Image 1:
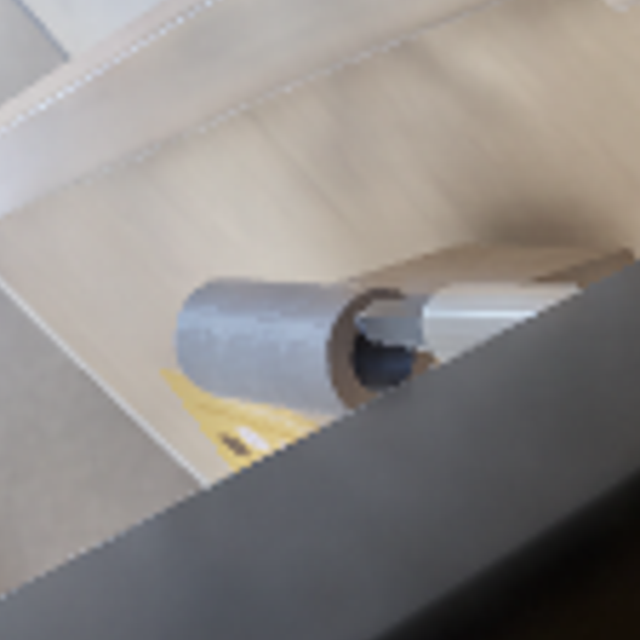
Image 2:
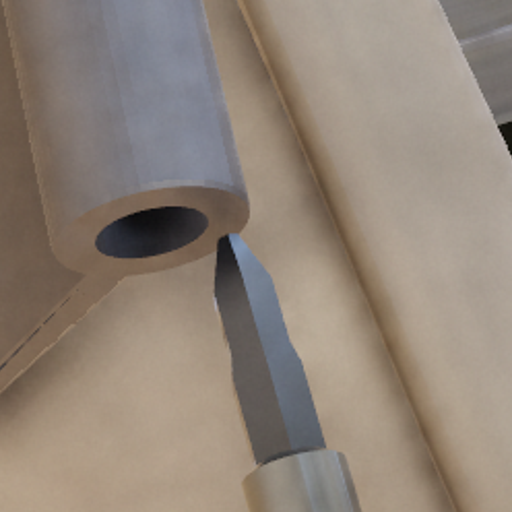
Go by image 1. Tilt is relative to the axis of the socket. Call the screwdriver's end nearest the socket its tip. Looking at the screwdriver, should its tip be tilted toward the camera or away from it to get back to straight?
toward
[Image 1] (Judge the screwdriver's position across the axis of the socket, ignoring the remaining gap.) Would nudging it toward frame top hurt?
Yes
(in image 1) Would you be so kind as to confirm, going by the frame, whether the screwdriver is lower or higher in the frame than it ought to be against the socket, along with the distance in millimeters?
Higher, 4 mm
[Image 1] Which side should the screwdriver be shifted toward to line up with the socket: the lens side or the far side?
the far side
